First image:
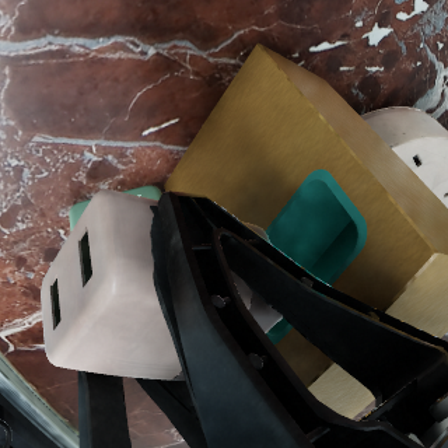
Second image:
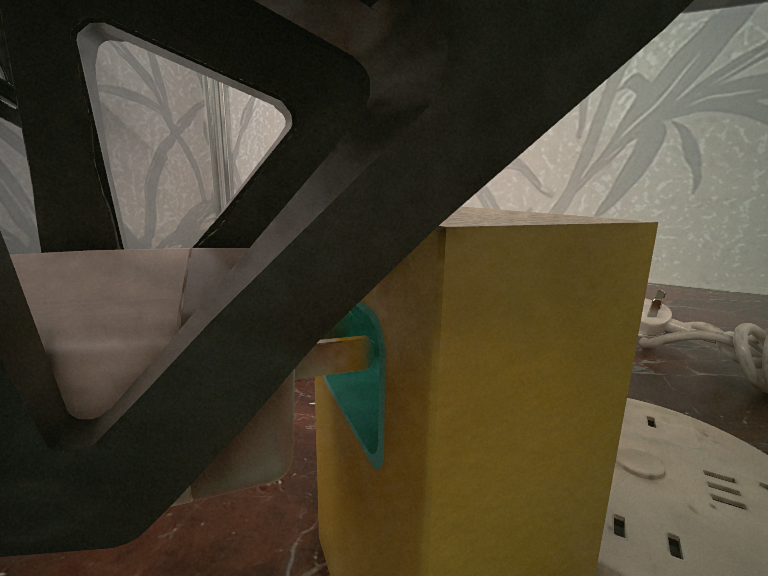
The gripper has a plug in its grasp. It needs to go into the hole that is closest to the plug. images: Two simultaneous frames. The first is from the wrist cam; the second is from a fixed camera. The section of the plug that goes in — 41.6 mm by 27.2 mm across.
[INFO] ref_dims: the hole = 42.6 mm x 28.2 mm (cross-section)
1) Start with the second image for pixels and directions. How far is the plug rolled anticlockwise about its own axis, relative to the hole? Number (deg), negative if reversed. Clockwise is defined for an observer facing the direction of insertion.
-7
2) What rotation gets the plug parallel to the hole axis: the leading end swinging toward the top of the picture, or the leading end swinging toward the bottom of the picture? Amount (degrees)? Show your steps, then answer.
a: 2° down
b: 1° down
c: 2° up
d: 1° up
Leading end at (361, 336)
30 mm back along its center line: (188, 353)
If it were straight, that would be at (188, 358)
The difference has a component of 5.0 px toward the top of the picture
At about 6.17 px/mm, that's 5.0 / 6.17 = 0.8 mm
Its tail end leans asin(0.8 / 30) = 2° that way, so its leading end points toward the bottom of the picture
=> c
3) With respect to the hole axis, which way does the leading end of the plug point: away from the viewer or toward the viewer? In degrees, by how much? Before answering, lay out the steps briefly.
If it were straight, the plug would be seen about 72° from end-on
It's seen about 71° from end-on
Its tail end leans 72 - 71 = 1° toward the viewer, so its leading end points away from the viewer
=> away, 1°
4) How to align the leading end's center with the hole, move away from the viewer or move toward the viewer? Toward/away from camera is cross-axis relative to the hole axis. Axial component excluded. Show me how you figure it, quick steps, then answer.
The second image: leading end at (361, 336), hole at (344, 354)
The first image: leading end at (280, 312), hole at (293, 258)
Let g be the gap along the axis, d the offset away from the second image's camera, and s the offset downward in the second image
s ≈ -3.3 mm
In the second image it looks -3.8 mm out along the axis: 0.96 g + 0.26 d = -3.8
In the first image it looks 15.7 mm across the axis (down is positive): -0.97 d - 0.23 s = 15.7
Solving: g = 0.2 mm, d = -15.4 mm
=> away
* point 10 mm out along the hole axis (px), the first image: (266, 251)
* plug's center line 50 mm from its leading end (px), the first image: (114, 289)
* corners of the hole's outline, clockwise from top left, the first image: (316, 170), (365, 237), (270, 344), (237, 273)
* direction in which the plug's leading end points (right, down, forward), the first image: [0.72, 0.32, 0.62]
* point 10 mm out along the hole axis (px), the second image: (299, 361)
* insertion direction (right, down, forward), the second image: [0.92, -0.08, 0.37]
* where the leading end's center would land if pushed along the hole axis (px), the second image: (362, 335)
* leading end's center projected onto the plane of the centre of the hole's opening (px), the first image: (280, 312)
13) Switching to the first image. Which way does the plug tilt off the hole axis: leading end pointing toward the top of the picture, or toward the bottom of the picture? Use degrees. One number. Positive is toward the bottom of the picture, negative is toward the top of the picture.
-1
